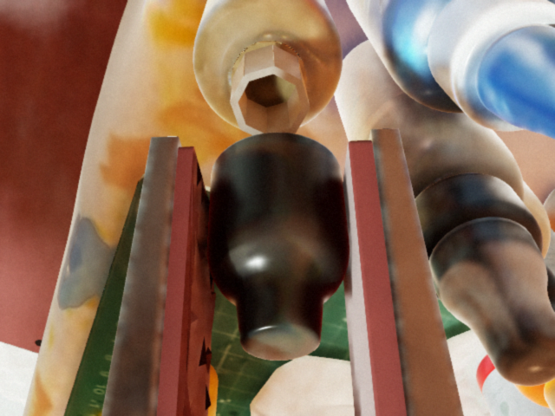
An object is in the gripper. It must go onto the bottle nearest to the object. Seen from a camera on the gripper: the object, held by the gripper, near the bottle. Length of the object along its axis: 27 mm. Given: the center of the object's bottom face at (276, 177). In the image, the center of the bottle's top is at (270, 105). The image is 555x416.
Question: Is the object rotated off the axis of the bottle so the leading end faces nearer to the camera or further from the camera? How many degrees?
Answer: nearer, 20 degrees

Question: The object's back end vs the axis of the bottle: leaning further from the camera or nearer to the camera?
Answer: further

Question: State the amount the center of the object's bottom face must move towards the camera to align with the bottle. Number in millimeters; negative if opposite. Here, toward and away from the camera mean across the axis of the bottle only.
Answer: 1.2

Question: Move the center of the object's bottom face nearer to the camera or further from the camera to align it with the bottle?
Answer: nearer

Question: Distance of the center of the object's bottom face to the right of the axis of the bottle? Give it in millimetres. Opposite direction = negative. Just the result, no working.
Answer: 0.4
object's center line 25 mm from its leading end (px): (280, 330)
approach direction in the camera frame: [-0.03, -0.52, 0.85]
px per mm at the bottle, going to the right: 5.3
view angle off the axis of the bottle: 21 degrees
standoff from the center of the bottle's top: 26.4 mm
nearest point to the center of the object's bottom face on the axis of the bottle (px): (273, 170)
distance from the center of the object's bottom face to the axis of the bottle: 1.2 mm
